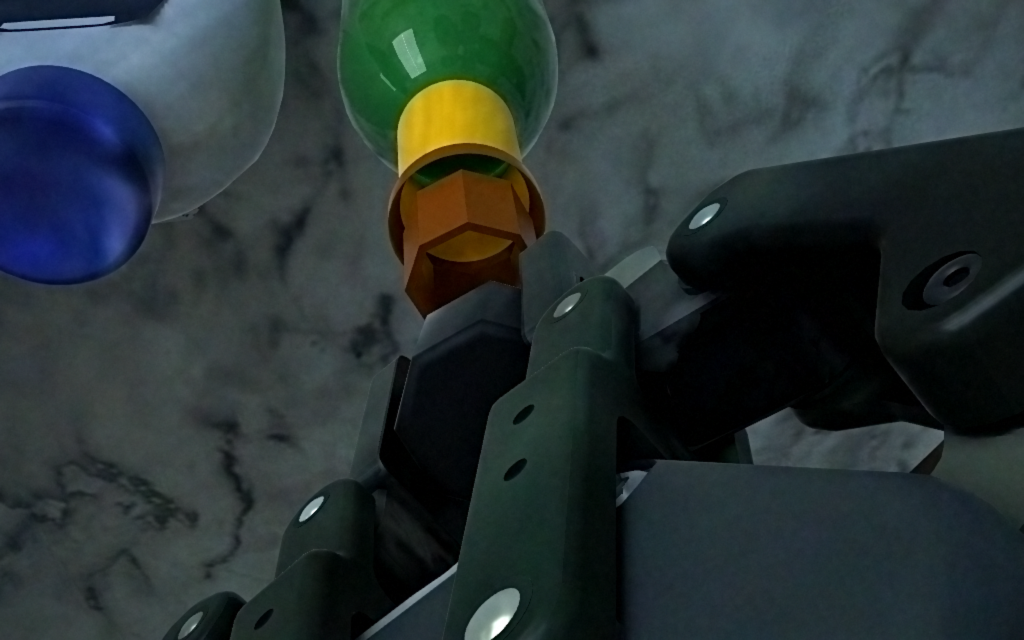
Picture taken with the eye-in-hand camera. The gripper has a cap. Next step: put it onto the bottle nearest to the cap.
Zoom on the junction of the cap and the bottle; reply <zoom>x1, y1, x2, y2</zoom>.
<zoom>290, 170, 700, 580</zoom>
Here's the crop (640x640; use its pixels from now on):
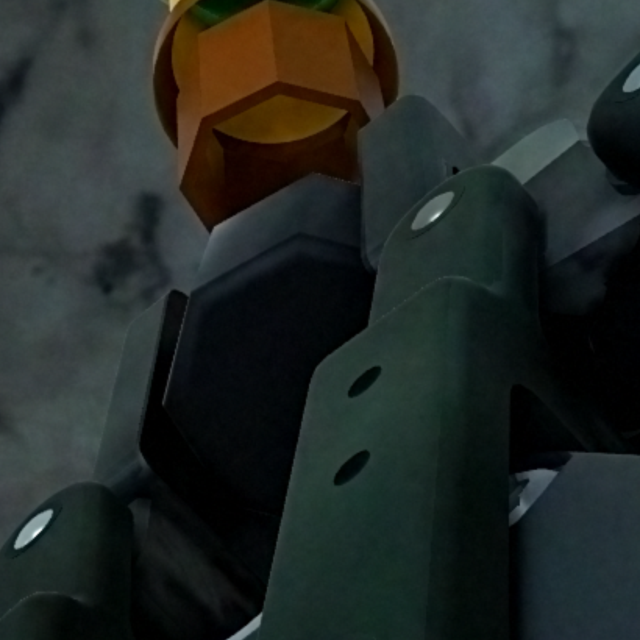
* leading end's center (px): (333, 305)
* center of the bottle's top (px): (288, 176)
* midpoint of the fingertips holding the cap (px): (342, 280)
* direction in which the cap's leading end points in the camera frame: [0.04, -0.30, 0.95]
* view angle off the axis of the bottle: 32°
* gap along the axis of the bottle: 18.3 mm
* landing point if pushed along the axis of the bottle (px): (318, 201)
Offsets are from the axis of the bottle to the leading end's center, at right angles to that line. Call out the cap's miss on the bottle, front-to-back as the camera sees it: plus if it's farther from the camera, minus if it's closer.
+3.4 mm
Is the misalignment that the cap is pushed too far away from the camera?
Yes
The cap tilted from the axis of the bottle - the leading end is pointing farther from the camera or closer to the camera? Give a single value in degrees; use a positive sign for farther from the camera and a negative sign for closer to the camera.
17
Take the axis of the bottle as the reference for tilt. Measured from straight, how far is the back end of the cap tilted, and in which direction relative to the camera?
17°, toward the camera
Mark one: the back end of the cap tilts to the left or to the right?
left
